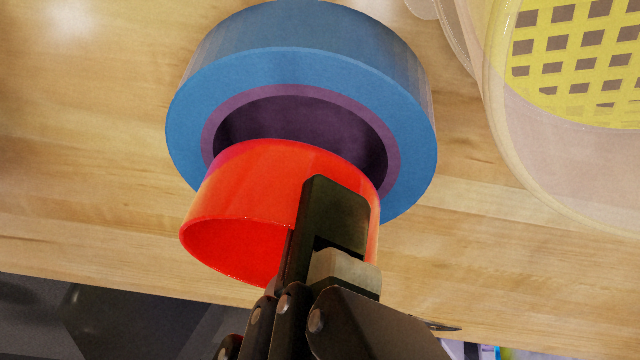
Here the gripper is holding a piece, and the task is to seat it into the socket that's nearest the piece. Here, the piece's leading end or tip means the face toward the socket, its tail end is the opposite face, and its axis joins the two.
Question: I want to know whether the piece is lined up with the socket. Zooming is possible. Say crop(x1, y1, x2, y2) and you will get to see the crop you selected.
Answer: crop(120, 30, 440, 350)
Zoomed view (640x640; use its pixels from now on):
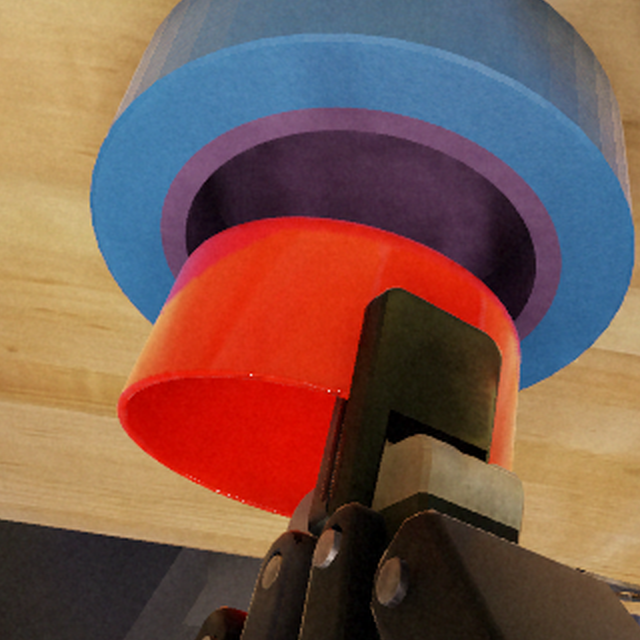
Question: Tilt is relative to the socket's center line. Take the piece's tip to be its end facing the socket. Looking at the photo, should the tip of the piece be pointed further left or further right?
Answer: It should be pointed further left.
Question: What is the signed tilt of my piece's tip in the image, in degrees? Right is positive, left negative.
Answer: 5°
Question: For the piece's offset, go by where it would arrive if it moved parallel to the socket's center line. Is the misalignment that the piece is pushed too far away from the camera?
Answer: Yes
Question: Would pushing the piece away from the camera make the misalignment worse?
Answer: Yes
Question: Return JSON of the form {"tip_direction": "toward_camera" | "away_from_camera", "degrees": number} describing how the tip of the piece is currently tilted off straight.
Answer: {"tip_direction": "toward_camera", "degrees": 10}
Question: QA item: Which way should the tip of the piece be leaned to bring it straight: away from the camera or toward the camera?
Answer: The tip should be leaned 10° away from the camera.
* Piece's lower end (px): [354, 307]
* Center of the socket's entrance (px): [359, 267]
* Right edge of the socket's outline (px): [530, 295]
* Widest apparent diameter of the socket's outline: 352 px
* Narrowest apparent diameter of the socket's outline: 235 px
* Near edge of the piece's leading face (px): [365, 218]
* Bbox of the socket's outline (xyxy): [185, 130, 536, 370]
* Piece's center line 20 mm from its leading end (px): [330, 395]
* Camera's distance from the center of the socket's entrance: 18.6 cm
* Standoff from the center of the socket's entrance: 8.2 mm
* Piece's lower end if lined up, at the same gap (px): [354, 298]
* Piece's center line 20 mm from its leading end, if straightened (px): [341, 389]
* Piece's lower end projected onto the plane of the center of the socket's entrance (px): [359, 277]
